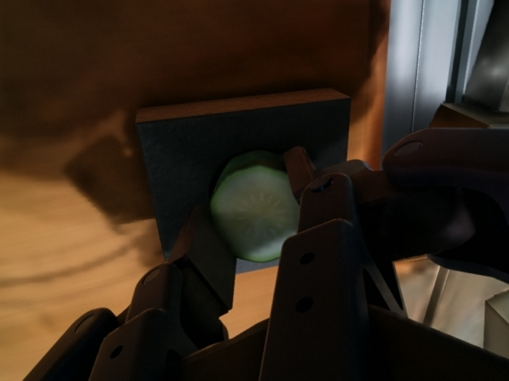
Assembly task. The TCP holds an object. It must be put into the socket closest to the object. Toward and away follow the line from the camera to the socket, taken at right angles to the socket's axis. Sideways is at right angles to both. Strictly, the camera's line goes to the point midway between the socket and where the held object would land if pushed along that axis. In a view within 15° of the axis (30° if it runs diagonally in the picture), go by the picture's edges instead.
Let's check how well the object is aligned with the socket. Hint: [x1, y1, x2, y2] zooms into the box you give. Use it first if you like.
[160, 90, 360, 290]
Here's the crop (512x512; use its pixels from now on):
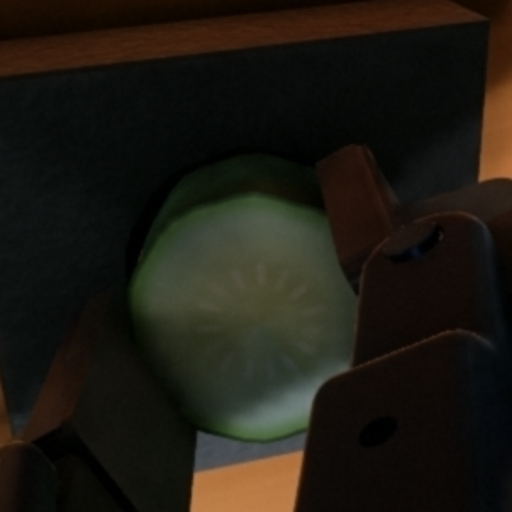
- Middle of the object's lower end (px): (261, 269)
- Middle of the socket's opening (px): (248, 266)
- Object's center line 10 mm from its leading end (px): (260, 294)
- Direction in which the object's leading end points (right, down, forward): [0.03, -0.35, 0.94]
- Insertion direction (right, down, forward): [-0.24, -0.44, 0.86]
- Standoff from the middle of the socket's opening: 6.7 mm
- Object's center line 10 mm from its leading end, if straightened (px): (279, 301)
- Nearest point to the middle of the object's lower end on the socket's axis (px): (259, 285)
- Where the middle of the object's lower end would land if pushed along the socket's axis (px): (250, 249)
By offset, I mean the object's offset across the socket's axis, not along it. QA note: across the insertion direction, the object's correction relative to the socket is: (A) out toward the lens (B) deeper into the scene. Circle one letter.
B
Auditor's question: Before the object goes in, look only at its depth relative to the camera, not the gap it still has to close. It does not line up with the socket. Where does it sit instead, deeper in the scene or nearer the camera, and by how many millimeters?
Nearer the camera, 2.5 mm
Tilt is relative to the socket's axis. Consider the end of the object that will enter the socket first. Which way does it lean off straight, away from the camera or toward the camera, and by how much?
Away from the camera, 13°
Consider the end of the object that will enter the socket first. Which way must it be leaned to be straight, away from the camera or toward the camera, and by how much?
Toward the camera, 13°
